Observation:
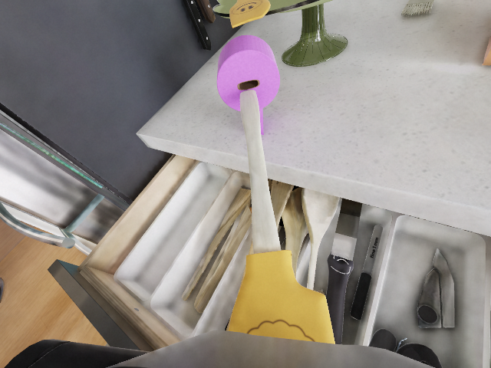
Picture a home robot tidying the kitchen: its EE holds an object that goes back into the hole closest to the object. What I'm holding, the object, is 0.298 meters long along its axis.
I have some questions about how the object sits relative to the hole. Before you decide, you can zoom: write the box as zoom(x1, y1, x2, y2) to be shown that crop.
zoom(190, 40, 290, 140)
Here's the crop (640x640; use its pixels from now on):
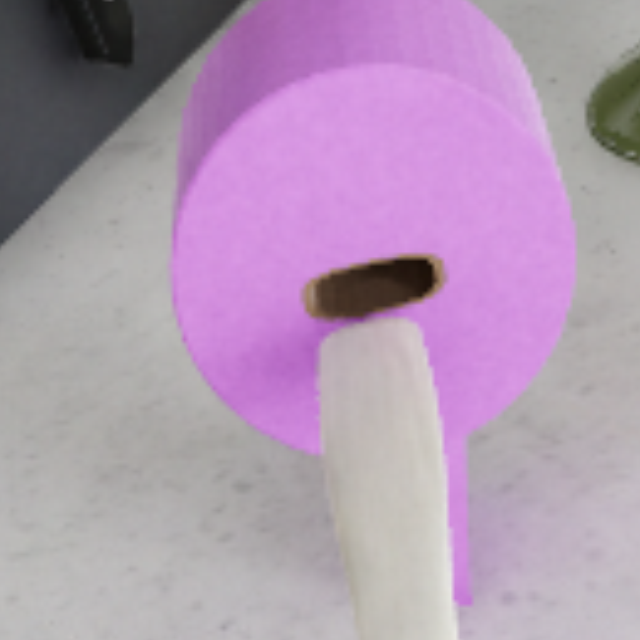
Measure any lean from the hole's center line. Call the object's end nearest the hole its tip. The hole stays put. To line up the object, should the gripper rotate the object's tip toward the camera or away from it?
Rotate the tip 4° away from the camera.
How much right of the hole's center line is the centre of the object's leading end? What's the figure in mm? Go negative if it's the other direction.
-1.8
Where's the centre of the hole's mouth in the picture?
(373,287)
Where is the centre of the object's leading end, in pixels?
(368,329)
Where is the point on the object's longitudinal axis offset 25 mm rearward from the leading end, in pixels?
(377,417)
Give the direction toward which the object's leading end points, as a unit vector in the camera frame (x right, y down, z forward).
[-0.06, -0.83, 0.55]
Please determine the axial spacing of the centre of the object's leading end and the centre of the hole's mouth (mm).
9.1 mm
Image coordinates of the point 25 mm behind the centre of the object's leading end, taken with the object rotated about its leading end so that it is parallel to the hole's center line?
(376,408)
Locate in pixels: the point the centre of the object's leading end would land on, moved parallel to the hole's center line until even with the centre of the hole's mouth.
(365,303)
